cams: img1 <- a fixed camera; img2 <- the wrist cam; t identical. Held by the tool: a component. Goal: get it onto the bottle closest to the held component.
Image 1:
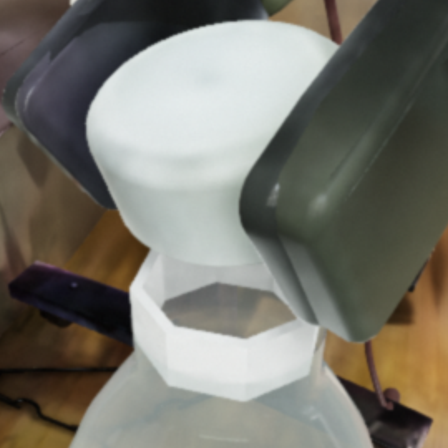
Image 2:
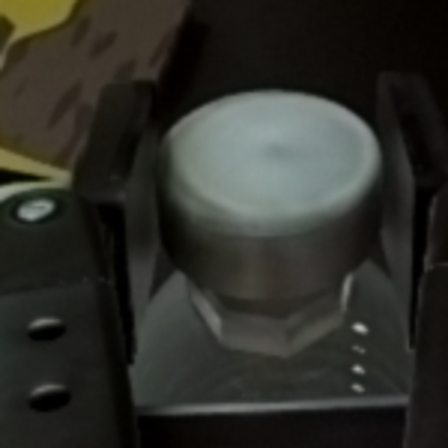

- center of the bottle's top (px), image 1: (229, 279)
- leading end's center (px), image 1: (242, 171)
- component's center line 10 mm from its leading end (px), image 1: (221, 98)
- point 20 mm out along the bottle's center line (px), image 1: (223, 125)
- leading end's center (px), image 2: (270, 222)
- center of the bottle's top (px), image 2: (270, 254)
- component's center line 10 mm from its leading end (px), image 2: (268, 163)
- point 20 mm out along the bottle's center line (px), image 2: (265, 173)
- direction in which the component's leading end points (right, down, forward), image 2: [0.01, 0.83, 0.56]
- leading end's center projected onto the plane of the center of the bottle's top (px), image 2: (273, 273)
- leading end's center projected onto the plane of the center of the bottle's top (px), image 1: (244, 267)

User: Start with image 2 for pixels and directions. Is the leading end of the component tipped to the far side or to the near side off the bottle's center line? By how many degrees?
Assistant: 15.6° to the near side

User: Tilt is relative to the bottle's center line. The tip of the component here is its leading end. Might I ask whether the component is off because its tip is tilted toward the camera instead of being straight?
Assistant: Yes

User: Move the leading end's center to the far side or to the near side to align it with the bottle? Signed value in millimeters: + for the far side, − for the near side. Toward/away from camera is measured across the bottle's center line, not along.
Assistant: 3.2

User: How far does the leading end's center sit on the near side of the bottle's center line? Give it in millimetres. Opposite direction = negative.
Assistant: 3.2

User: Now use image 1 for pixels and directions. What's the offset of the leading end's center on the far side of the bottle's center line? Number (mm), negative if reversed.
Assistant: 2.6

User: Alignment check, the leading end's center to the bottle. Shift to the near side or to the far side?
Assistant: near side
